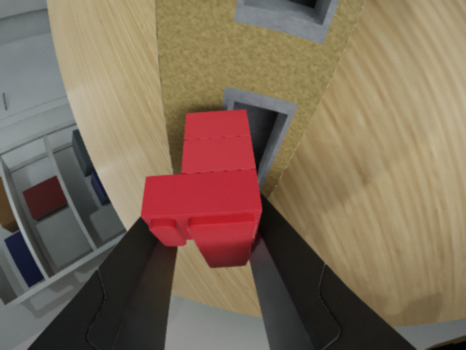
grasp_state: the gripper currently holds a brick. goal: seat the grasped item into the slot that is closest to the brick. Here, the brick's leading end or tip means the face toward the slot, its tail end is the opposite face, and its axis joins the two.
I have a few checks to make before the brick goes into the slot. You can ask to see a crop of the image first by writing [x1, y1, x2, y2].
[90, 20, 380, 310]
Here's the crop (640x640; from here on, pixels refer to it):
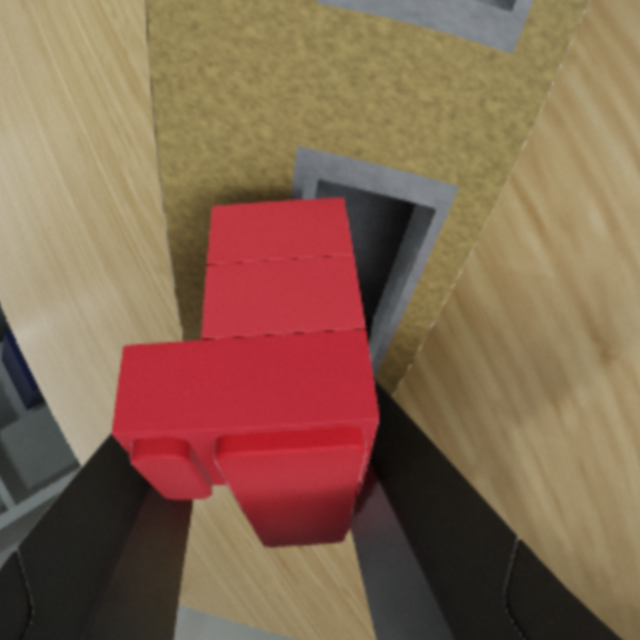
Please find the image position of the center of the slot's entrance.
[340, 305]
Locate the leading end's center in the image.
[287, 318]
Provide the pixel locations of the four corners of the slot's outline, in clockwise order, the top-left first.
[305, 176], [436, 208], [361, 386], [279, 366]
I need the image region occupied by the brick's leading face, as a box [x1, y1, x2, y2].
[211, 196, 343, 393]
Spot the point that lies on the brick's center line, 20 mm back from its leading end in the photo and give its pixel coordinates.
[294, 438]
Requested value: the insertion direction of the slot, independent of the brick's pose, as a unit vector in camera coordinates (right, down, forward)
[0.20, -0.81, 0.56]
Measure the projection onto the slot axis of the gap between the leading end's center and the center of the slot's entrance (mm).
7.4
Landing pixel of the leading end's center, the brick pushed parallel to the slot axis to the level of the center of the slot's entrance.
[298, 283]
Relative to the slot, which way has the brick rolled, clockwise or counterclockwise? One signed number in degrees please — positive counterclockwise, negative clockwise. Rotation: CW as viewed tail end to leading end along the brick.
+7.8
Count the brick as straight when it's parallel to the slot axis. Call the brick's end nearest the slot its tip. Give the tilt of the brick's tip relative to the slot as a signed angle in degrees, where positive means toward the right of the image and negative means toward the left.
-15.6°
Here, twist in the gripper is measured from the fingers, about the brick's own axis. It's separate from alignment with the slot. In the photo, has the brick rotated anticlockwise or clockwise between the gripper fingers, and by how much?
It has rotated 3.8° anticlockwise between the fingers.
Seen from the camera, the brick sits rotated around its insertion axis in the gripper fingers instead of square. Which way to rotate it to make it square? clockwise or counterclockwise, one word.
clockwise
